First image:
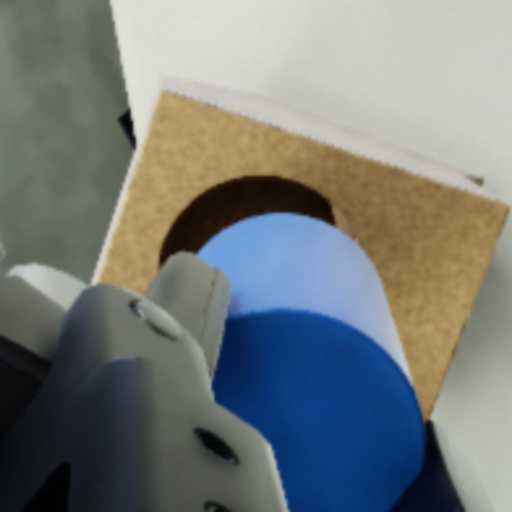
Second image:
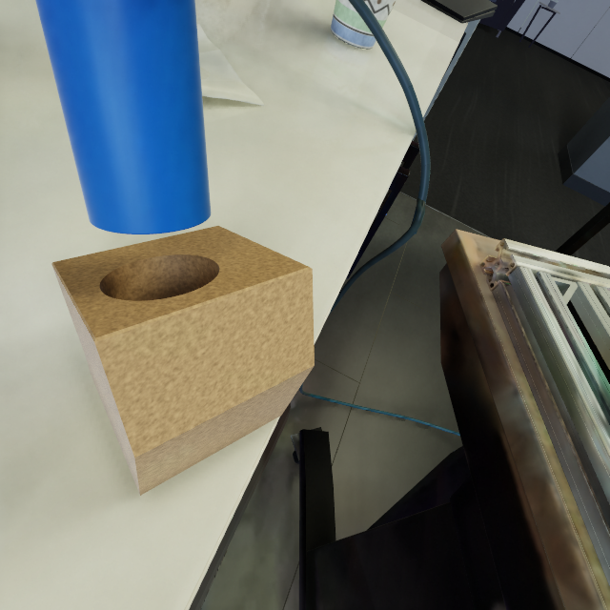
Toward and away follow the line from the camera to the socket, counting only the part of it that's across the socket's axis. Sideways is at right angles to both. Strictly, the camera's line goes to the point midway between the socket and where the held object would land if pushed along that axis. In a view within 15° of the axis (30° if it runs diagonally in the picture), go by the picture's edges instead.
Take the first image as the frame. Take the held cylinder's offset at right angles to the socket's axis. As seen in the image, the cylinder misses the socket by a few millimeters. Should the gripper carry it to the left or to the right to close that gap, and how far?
To the left, 2.0 mm
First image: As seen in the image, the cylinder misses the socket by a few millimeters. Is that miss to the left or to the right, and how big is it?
To the right, 2.0 mm
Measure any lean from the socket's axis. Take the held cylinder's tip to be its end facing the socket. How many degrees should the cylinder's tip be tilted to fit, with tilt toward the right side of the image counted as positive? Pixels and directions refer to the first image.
-5°
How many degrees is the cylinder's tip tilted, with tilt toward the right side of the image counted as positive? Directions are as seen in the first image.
5°
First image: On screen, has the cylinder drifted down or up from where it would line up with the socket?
Down
